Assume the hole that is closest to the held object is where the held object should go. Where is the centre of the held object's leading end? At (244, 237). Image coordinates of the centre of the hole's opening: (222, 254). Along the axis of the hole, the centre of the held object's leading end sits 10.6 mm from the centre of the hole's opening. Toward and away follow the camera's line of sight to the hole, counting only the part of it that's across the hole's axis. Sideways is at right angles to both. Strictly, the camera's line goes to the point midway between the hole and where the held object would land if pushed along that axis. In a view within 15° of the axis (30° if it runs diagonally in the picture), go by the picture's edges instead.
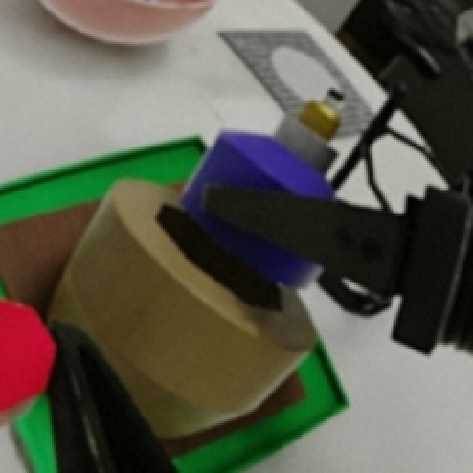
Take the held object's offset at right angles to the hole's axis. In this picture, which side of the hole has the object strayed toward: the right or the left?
It has strayed toward the right.

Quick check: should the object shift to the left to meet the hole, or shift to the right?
It should shift to the left.

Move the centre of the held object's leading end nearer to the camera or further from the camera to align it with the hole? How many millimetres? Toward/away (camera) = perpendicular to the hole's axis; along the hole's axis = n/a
Can't tell exactly from this view: somewhere between 9 mm nearer and 4 mm further. I'd look again from closer, or from another side.

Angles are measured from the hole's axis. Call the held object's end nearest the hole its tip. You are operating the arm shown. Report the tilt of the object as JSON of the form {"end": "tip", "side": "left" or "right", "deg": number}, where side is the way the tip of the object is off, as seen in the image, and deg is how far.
{"end": "tip", "side": "right", "deg": 2}
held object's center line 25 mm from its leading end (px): (275, 191)
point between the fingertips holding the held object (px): (241, 199)
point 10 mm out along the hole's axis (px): (235, 237)
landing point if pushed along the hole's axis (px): (231, 255)
